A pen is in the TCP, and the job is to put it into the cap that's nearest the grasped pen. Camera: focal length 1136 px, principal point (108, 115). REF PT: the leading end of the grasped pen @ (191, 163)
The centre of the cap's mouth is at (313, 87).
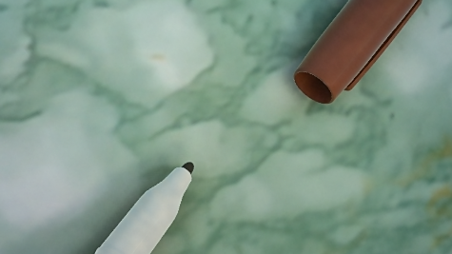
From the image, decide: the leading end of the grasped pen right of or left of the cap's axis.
left
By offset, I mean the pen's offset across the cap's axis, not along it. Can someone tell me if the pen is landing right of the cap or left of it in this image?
It's landing left of it.
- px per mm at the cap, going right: 4.6
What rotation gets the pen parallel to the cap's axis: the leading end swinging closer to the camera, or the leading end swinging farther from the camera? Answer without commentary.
closer
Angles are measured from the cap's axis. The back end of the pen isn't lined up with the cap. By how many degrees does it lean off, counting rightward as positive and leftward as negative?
+2.1°
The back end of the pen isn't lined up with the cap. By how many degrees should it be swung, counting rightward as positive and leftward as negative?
-2.1°
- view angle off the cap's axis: 61.8°
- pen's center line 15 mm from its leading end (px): (154, 211)
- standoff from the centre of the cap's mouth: 32 mm
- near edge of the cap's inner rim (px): (320, 79)
